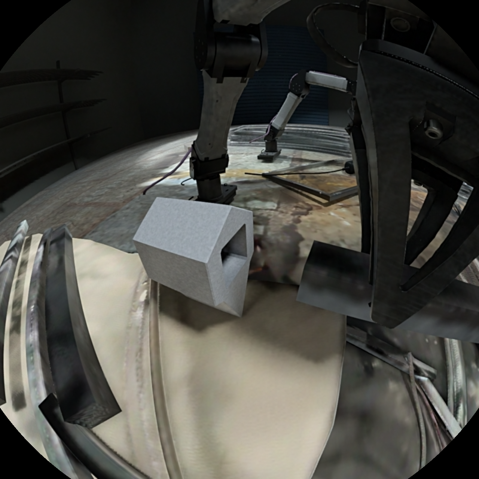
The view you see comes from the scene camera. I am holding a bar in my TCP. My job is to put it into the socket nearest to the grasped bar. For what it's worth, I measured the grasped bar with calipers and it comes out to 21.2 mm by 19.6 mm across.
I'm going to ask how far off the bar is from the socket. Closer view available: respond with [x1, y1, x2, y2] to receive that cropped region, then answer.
[200, 150, 450, 400]
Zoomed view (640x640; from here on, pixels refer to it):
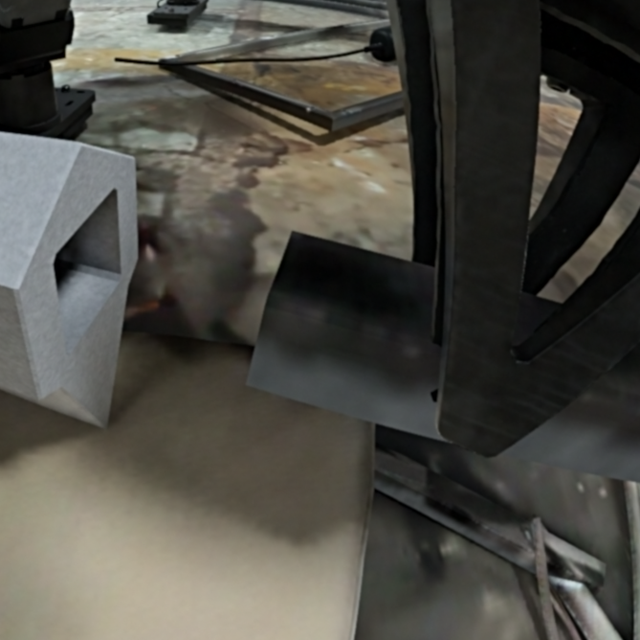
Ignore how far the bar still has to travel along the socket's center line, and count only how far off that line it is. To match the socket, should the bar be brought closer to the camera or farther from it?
Closer
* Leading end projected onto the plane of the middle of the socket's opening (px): x=107, y=268
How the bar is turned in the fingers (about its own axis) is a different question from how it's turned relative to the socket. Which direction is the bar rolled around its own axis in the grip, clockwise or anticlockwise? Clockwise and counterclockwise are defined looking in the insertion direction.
Anticlockwise
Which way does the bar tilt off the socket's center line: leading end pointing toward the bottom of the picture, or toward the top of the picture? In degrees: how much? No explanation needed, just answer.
Up, 3°
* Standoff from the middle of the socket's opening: 30.5 mm
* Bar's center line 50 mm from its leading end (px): x=533, y=377
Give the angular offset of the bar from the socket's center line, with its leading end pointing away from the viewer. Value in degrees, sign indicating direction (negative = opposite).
1
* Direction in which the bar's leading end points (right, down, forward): [-0.88, -0.24, 0.41]
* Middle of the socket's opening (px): x=92, y=270
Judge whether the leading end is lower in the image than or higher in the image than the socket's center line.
Higher
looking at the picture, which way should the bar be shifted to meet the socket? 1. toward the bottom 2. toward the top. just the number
1
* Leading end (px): x=270, y=306
